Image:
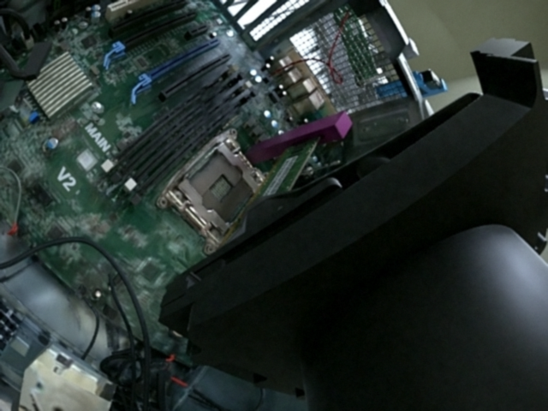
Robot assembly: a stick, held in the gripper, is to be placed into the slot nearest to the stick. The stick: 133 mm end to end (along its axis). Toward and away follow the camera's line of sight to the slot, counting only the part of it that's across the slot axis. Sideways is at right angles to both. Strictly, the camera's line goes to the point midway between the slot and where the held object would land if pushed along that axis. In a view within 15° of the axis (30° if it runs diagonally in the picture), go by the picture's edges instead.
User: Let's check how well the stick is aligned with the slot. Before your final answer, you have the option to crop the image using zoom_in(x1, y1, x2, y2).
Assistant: zoom_in(250, 110, 360, 220)
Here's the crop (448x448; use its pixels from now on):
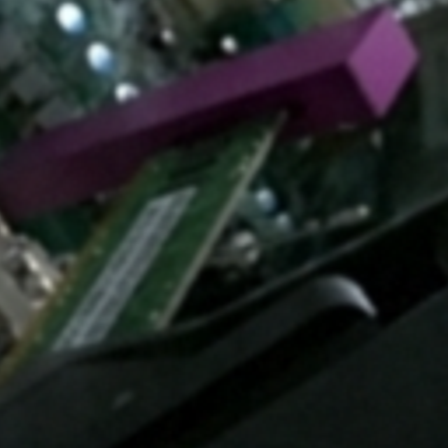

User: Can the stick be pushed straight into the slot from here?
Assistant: Not yet. Swing the stick's tail end 3.6 deg left and 6.0 deg away from the camera, pivoting on its leading end. Shift the stick 1.6 mm right. Then guide it straight in.

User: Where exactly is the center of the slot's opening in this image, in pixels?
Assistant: [233, 127]

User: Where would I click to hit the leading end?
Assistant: [213, 137]

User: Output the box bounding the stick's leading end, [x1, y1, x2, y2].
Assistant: [146, 107, 288, 165]

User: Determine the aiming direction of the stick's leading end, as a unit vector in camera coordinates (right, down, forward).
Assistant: [0.43, -0.71, 0.56]

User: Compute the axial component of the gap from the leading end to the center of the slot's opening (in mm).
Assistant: 4.8 mm

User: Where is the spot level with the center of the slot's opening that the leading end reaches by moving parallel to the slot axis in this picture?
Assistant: [225, 123]
